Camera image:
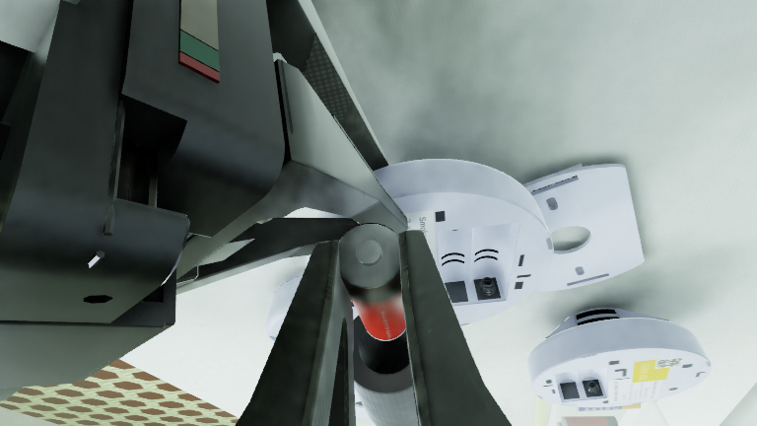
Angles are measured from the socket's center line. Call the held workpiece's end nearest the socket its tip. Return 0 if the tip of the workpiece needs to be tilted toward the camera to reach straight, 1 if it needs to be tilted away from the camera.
0

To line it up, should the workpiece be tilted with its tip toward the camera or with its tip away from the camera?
Tilt it 14° with its tip toward the camera.

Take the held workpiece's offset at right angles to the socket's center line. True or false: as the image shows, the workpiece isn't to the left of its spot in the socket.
True

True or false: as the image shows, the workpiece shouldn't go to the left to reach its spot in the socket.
False

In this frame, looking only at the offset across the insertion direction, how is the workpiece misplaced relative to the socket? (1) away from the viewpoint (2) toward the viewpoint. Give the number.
1

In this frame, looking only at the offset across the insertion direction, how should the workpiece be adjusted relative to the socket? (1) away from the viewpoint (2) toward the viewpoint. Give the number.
2

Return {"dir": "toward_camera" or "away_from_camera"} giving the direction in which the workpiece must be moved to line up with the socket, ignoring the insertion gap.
{"dir": "toward_camera"}
